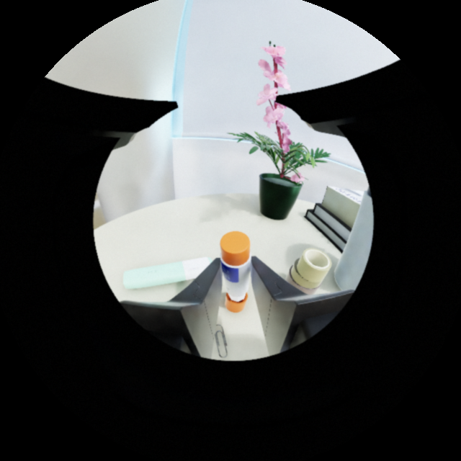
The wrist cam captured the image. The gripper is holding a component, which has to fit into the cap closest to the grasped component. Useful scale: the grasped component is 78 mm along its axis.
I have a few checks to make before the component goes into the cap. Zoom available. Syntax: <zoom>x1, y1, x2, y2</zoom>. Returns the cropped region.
<zoom>200, 220, 300, 320</zoom>
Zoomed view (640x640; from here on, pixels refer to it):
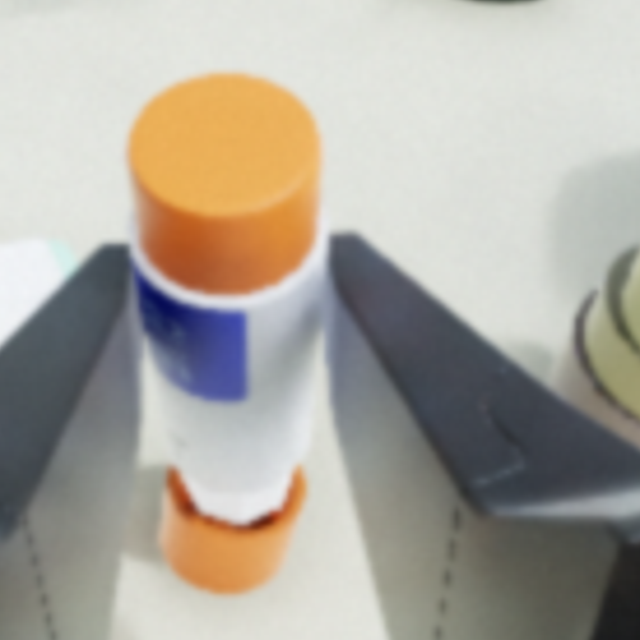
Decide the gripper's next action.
Tilt the component's top 5° right and 13° farther from the camera, pivoting on its leading end. Then push it straight in.
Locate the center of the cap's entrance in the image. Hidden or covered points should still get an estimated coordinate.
[237, 482]
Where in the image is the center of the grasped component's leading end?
[238, 474]
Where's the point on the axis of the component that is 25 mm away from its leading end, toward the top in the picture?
[235, 401]
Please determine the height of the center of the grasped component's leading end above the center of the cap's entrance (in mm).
2.5
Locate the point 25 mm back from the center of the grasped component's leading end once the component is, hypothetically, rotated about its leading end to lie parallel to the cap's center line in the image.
[260, 370]
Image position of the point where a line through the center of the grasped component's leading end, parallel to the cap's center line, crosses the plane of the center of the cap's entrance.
[236, 483]
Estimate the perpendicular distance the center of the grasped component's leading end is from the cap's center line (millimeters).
0.2
